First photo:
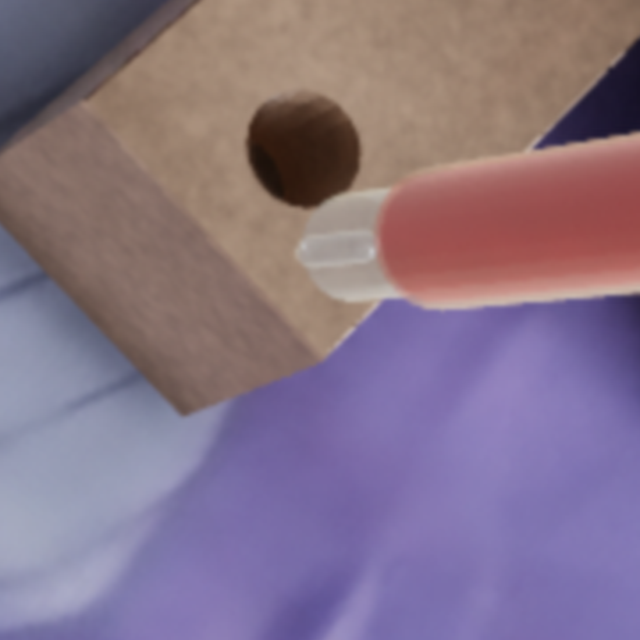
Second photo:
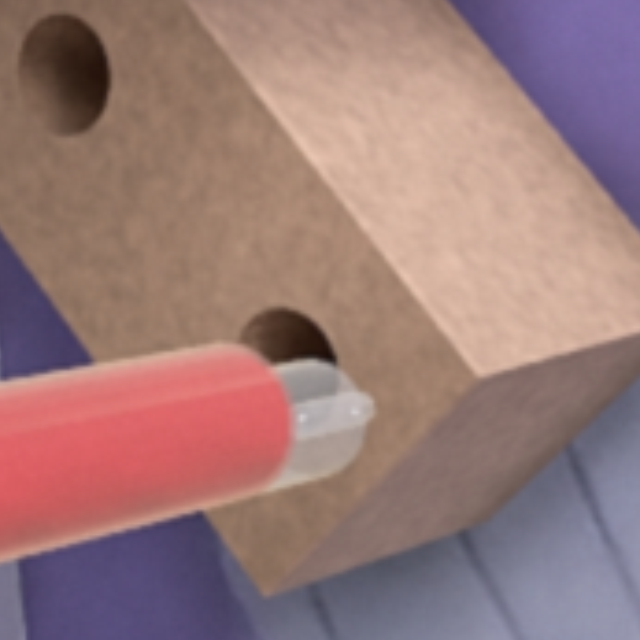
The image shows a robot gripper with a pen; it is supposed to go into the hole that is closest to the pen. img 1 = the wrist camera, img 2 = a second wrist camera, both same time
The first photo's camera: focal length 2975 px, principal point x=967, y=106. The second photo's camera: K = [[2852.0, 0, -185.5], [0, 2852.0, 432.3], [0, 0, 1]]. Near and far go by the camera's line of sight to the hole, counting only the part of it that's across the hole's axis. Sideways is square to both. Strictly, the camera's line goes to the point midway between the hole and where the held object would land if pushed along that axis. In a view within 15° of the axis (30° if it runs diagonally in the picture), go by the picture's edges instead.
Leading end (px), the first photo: x=304, y=252
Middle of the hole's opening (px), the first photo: x=304, y=148
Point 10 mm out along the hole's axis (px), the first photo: x=356, y=120
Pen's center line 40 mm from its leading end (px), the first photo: x=581, y=217
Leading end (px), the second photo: x=365, y=406
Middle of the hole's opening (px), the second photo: x=285, y=372
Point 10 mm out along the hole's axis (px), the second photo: x=199, y=394
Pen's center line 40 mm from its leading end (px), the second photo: x=43, y=479
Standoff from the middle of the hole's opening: 2.5 mm
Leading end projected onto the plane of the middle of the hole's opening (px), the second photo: x=386, y=400
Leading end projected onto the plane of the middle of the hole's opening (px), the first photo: x=292, y=259

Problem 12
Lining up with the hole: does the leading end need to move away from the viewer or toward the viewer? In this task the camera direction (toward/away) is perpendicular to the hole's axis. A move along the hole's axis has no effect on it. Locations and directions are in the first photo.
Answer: Away

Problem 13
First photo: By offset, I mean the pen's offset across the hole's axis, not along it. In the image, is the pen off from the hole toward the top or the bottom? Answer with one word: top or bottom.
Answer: bottom

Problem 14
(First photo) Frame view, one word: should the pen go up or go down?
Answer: up

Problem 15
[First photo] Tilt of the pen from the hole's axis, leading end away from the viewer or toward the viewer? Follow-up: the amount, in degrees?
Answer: Toward, 0.1°

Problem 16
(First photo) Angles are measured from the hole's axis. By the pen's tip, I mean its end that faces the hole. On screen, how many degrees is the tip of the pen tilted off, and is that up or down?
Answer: 8.3°, up
